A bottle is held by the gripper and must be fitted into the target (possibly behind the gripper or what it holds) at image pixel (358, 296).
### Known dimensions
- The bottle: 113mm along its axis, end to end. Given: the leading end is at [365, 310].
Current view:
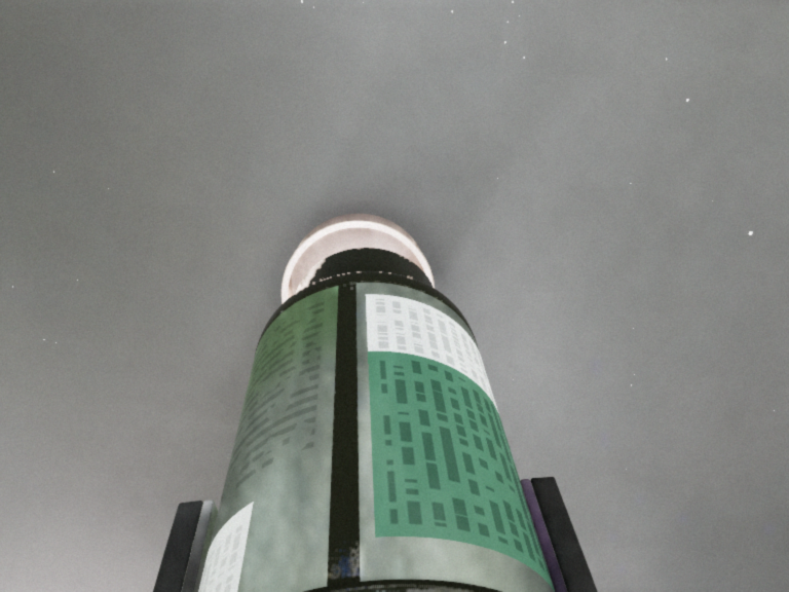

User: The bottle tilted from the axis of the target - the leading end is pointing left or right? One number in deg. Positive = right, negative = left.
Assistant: -1
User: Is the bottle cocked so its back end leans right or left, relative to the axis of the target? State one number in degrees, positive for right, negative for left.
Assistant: +1
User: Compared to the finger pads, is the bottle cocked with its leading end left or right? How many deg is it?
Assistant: 0°
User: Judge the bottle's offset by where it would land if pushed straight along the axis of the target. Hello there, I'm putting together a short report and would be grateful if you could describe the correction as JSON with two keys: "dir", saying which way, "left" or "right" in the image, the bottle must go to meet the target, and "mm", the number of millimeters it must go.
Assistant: {"dir": "left", "mm": 2.3}
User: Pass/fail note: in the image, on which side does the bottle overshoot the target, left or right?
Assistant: Right
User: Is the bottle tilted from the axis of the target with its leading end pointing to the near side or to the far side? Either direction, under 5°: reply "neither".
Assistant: near side
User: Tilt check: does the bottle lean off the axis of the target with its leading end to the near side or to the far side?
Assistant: near side
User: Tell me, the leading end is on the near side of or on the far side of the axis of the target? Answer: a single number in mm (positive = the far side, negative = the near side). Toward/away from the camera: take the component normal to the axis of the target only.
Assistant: +2.0
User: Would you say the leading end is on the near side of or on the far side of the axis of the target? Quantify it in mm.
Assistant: far side, 2.0 mm
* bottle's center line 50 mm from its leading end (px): [370, 422]
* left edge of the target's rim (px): [287, 297]
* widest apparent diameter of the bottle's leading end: 143 px
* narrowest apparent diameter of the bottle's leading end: 117 px
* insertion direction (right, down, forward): [-0.06, -0.31, 0.95]
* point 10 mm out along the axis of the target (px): [358, 306]
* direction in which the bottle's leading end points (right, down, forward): [-0.07, -0.55, 0.83]
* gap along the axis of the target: 8.4 mm
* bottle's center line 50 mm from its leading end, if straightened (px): [367, 379]
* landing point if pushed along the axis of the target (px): [365, 302]
